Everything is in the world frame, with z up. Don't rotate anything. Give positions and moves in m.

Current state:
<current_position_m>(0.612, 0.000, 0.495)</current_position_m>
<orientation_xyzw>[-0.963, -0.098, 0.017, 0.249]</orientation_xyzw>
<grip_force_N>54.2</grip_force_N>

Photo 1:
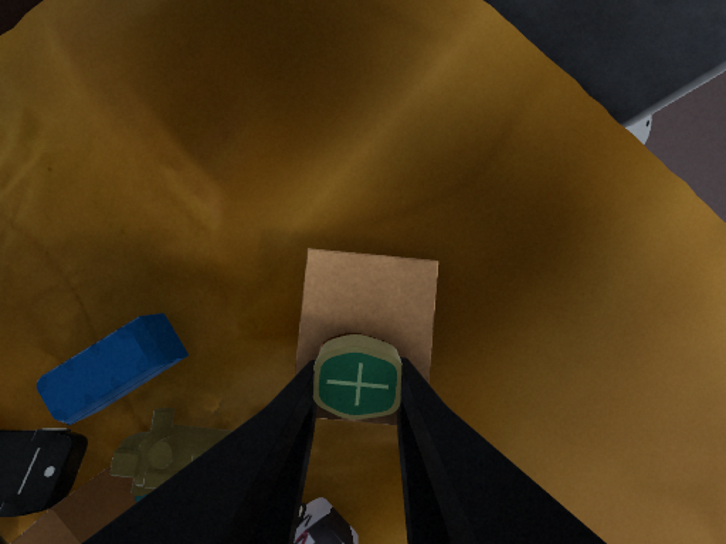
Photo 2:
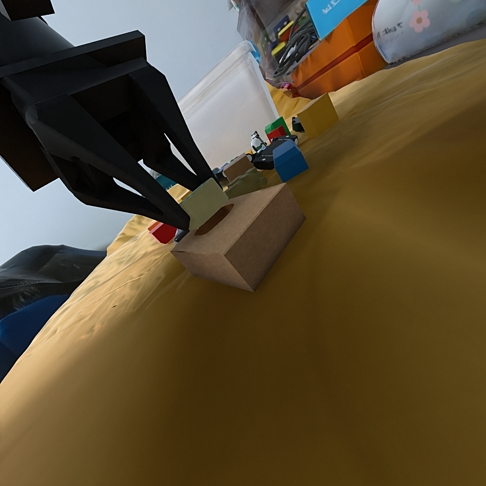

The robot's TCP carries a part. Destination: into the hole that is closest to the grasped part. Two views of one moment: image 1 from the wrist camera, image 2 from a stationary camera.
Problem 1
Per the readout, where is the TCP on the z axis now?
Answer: 0.495 m
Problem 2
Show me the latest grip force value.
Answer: 54.2 N
